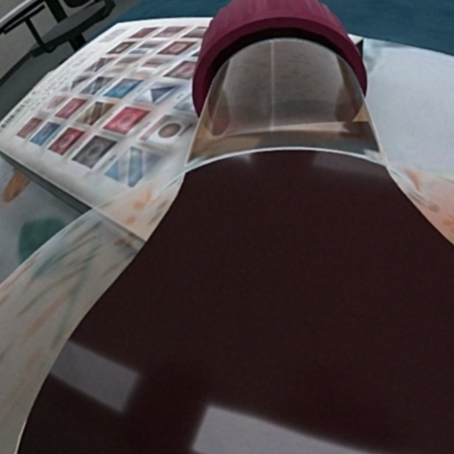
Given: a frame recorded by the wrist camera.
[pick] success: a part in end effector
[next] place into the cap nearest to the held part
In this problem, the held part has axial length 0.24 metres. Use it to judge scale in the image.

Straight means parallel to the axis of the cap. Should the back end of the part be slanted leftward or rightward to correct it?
It should be slanted rightward.
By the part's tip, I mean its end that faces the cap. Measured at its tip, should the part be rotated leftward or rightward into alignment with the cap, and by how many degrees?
Leftward, 4°
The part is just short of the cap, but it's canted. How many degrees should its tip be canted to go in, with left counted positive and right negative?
+4°
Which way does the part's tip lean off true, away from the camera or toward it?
Away
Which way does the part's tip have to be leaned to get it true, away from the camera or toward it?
Toward
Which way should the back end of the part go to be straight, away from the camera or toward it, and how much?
Away from the camera, 6 degrees.
